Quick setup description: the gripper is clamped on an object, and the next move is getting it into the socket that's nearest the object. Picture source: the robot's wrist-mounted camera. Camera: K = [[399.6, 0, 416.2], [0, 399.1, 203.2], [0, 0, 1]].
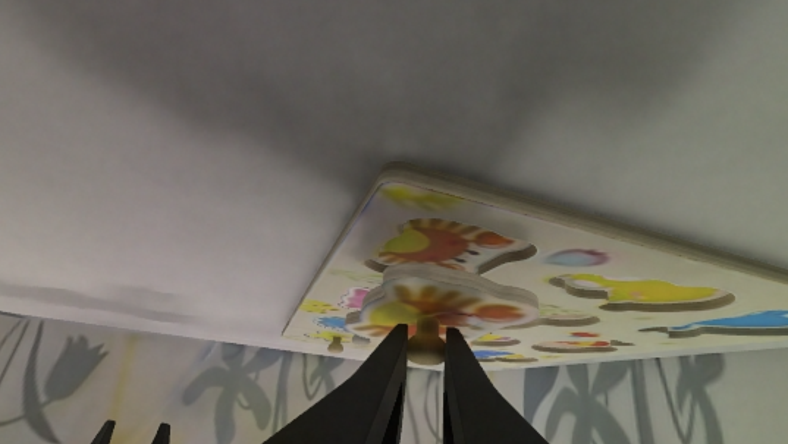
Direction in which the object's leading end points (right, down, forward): [0.09, -0.82, 0.56]
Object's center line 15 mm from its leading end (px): (429, 363)
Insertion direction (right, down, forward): [0.09, -0.89, 0.45]
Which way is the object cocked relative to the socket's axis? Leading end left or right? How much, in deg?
Left, 0.5°
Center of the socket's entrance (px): (443, 259)
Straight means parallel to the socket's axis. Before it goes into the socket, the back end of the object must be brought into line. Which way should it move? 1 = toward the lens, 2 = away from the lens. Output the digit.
2
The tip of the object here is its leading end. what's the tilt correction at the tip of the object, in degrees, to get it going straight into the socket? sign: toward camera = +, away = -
+7.1°
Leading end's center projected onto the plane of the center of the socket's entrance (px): (438, 248)
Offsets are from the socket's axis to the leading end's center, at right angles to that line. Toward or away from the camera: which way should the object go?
Away from the camera
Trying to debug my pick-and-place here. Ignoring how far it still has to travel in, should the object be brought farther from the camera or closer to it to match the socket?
Farther
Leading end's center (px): (433, 310)
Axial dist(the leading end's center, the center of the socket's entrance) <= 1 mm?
No
